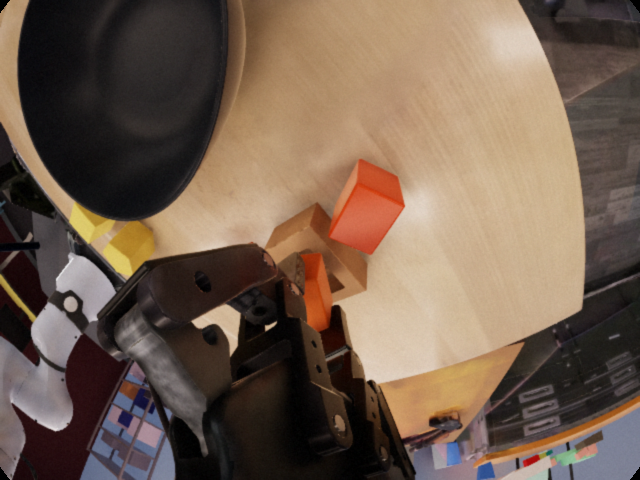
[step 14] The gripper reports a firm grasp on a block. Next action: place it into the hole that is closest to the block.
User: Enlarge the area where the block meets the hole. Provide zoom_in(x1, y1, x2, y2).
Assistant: zoom_in(240, 200, 390, 350)
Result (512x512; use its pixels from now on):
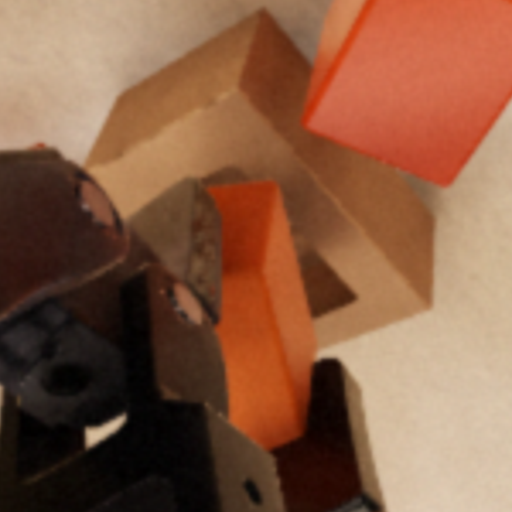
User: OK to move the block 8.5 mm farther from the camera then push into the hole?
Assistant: Not yet. Swing the block's tail end 12° farther from the camera, pivoting on its leading end. Turn it 24° counterclockwise, as seen from its tail end. Then make that move, and push it straight in.
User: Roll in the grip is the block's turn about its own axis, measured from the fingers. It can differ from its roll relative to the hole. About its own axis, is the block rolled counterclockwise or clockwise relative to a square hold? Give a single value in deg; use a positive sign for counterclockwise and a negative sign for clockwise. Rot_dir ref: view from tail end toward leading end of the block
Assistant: -21
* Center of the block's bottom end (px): [247, 272]
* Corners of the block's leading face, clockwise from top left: [168, 189], [277, 173], [319, 346], [220, 356]
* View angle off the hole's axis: 46°
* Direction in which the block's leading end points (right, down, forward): [0.10, -0.44, 0.89]
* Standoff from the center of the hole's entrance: 12.3 mm
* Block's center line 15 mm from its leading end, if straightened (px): [231, 335]
